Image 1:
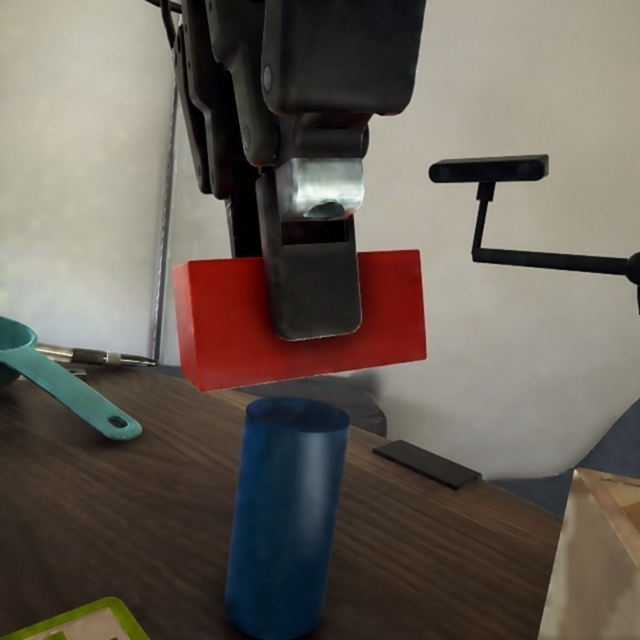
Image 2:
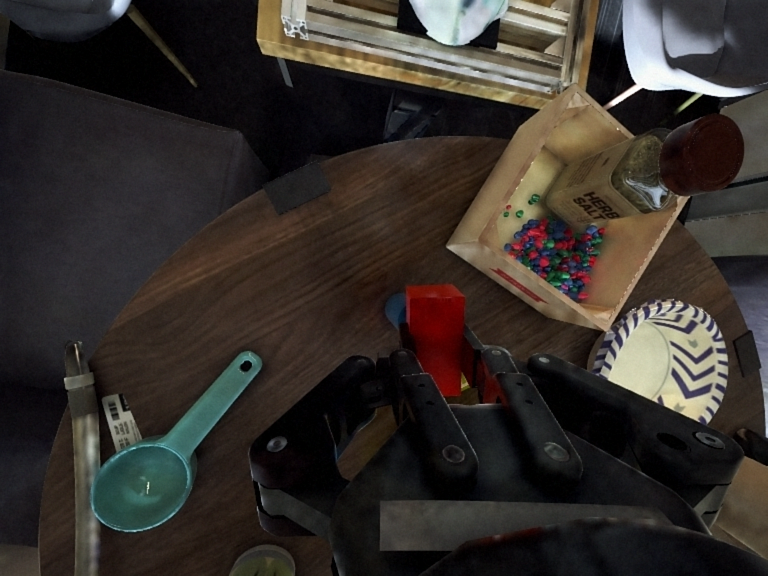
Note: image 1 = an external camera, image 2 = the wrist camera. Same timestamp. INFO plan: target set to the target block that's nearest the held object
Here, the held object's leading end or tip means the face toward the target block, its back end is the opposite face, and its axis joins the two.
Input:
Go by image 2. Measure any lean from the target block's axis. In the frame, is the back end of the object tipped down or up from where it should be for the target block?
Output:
down
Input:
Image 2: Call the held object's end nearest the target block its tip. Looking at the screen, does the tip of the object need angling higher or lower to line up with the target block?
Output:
Lower
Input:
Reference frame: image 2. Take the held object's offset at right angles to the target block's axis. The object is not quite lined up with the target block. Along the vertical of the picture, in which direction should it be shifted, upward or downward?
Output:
Upward
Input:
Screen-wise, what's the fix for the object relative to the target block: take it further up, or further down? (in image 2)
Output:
Take it further up on the screen.
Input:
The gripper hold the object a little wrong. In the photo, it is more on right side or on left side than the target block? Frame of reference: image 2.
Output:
Right side
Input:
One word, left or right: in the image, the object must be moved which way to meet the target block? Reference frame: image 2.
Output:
left
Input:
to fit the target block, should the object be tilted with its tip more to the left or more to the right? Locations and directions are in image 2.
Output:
left
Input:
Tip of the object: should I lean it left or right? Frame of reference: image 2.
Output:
Left.
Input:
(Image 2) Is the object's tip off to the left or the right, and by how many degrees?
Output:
The right, 8°
